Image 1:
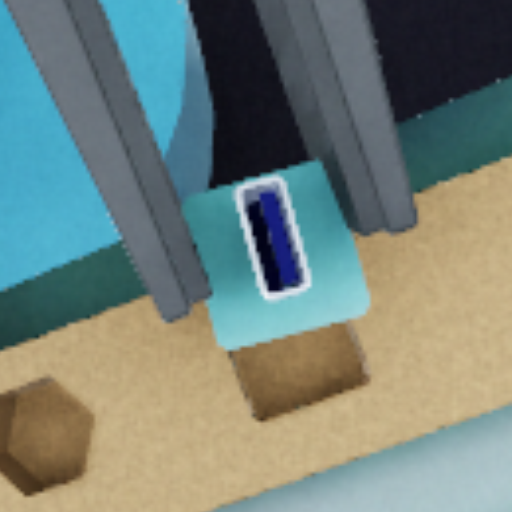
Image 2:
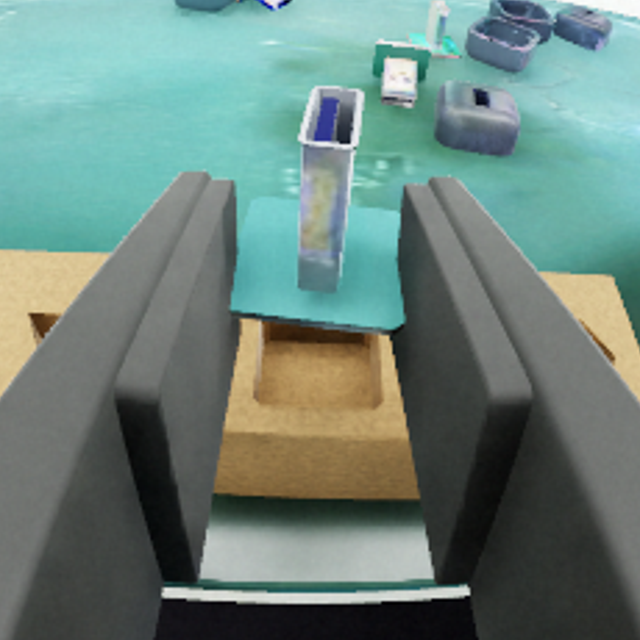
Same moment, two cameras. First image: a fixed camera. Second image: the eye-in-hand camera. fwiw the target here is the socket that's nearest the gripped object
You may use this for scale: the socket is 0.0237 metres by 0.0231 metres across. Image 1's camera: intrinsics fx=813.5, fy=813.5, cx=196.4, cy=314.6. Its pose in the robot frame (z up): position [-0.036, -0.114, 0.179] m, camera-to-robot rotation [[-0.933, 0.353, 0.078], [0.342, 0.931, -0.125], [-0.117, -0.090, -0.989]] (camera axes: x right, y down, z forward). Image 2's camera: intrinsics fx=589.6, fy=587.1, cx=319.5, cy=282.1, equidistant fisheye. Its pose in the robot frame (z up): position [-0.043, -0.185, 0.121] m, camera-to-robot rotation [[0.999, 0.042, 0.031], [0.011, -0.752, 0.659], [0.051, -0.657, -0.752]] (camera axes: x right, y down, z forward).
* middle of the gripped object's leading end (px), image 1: (275, 256)
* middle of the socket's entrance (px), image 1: (291, 342)
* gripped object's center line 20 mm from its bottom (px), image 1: (275, 240)
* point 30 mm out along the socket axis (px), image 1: (290, 330)
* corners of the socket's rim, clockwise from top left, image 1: (209, 303), (327, 259), (375, 381), (254, 425)
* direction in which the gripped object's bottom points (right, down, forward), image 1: [0.09, 0.02, 1.00]
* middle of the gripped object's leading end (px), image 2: (319, 269)
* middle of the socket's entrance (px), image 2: (318, 352)
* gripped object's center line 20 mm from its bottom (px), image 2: (329, 136)
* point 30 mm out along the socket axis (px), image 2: (329, 237)
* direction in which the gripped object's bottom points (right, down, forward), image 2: [-0.05, 0.71, 0.70]
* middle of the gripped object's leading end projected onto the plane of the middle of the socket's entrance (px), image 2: (309, 399)
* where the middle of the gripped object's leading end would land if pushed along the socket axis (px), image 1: (279, 286)
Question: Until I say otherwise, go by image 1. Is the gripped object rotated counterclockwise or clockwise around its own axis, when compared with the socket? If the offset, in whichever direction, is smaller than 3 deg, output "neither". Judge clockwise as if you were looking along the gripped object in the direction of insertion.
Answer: clockwise
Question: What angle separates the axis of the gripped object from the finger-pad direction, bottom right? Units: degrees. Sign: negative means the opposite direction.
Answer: 1
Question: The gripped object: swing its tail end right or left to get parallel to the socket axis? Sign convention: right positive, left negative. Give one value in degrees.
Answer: -1
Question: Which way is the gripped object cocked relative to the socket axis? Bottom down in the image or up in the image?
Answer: up
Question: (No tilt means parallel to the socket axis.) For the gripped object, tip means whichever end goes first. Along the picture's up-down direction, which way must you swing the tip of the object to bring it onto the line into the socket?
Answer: Downward
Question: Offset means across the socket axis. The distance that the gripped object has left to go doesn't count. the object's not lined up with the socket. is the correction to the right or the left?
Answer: to the right
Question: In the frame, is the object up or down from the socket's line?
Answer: It's up from the line in the frame.
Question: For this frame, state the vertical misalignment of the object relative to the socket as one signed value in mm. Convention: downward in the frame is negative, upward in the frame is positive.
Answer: +10.2 mm
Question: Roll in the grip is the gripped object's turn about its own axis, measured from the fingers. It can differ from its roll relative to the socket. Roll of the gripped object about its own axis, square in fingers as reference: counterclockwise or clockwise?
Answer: clockwise
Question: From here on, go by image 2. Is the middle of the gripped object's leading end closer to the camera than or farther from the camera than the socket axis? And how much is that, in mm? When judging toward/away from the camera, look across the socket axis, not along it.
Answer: closer, 10.3 mm
